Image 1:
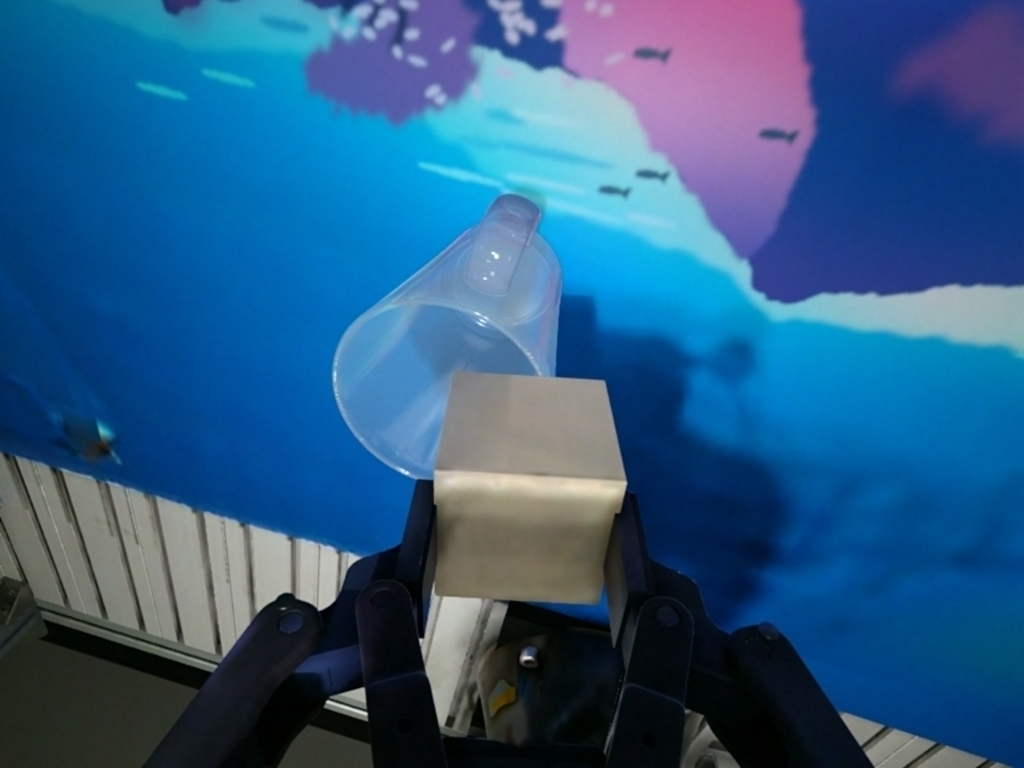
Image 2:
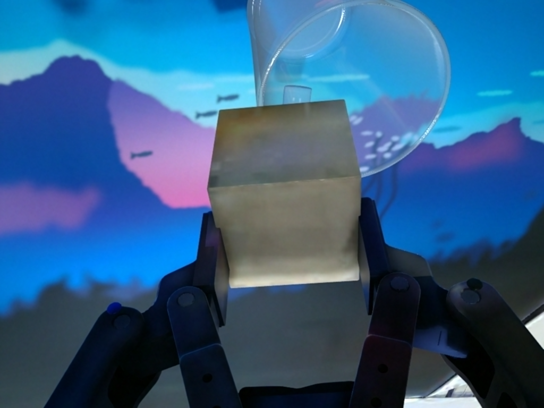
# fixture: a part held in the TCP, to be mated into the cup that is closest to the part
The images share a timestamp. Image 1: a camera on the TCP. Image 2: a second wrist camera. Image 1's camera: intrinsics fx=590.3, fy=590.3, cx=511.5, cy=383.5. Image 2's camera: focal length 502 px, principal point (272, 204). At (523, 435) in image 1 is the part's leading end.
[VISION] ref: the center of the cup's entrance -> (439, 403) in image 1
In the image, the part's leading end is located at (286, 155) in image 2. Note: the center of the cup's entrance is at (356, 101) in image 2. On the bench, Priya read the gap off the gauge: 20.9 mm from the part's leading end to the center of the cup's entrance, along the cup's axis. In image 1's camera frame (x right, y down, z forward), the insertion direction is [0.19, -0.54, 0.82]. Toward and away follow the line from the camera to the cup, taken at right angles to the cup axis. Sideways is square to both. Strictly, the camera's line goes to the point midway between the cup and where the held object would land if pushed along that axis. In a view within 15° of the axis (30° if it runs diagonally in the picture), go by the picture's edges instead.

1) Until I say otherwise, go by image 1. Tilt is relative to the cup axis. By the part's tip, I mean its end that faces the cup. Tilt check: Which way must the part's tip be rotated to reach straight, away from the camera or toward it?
The tip must be rotated 3.3° toward the camera.
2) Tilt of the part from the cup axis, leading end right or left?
left
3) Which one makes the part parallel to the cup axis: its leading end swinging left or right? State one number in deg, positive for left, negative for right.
-9.4
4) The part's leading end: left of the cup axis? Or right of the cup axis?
right
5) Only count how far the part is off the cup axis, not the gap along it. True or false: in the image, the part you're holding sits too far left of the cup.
False
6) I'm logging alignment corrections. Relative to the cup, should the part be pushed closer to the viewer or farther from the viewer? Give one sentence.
It should be pushed farther from the viewer.
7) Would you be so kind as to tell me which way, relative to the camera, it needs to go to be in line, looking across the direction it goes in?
Away from the camera
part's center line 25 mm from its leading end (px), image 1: (523, 484)
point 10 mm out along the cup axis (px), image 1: (431, 418)
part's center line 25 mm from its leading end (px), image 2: (287, 192)
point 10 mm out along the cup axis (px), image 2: (362, 111)
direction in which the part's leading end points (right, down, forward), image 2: [0.00, -0.65, 0.76]
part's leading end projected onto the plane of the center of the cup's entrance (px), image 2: (277, 130)
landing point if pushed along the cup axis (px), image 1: (533, 401)
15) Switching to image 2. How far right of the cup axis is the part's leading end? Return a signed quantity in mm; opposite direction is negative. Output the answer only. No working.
-37.7
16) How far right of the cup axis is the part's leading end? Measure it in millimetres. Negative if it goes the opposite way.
-37.7
